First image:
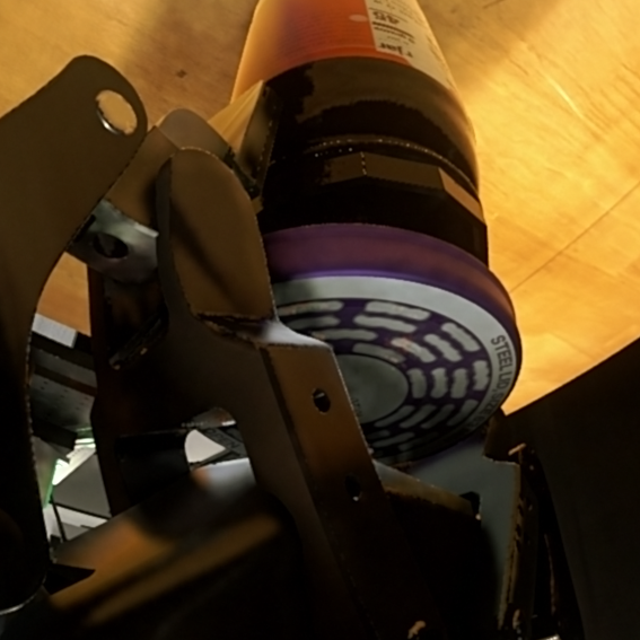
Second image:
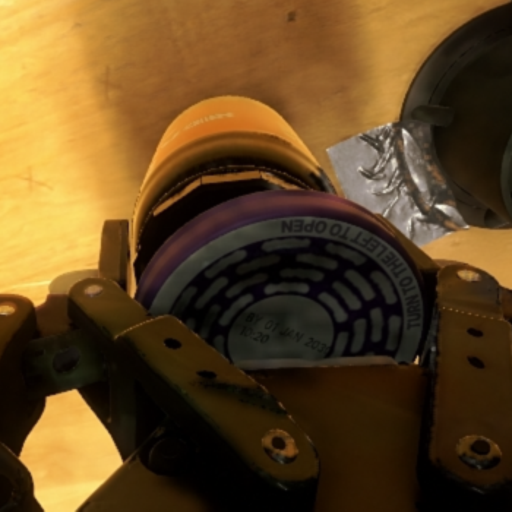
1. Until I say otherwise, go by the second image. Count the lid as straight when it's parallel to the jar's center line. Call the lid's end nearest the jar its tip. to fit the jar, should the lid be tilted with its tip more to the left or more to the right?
right
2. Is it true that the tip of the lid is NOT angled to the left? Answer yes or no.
no
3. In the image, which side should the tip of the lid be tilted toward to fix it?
Right
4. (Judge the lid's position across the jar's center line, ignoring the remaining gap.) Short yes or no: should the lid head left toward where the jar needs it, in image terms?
Yes
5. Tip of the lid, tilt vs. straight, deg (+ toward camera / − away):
6°
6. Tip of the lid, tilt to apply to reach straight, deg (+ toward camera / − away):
-6°
